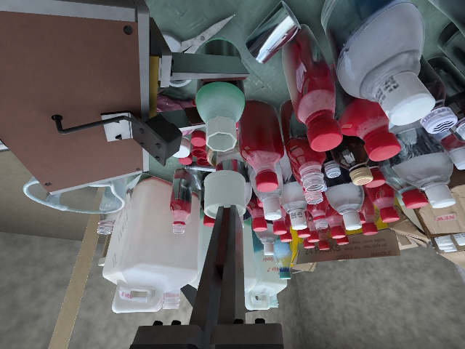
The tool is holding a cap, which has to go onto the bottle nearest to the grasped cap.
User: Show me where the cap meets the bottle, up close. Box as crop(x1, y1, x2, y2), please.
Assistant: crop(130, 90, 270, 230)
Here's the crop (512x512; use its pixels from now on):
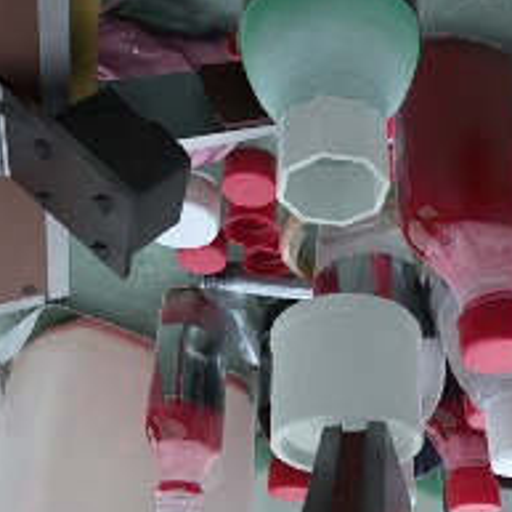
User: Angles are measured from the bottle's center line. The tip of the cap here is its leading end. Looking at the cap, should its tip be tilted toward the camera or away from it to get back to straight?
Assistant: toward
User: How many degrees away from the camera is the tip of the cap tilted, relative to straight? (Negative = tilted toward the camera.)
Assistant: 3°
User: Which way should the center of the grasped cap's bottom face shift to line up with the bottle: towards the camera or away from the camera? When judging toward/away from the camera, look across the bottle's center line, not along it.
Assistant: Towards
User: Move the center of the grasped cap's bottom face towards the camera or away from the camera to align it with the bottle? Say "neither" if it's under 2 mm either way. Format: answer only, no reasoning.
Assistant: Towards
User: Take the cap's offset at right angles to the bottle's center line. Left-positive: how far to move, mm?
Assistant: 2.2 mm
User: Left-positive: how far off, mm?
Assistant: -2.2 mm
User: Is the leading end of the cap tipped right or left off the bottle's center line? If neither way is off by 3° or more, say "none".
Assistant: none
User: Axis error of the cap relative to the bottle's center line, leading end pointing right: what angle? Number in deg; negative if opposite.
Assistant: 1
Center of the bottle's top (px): [332, 191]
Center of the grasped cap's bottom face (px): [345, 330]
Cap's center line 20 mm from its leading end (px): [346, 418]
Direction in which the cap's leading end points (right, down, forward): [-0.03, -0.83, 0.55]
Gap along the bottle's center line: 32.3 mm
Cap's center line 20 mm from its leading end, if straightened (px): [348, 420]
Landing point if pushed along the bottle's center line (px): [342, 207]
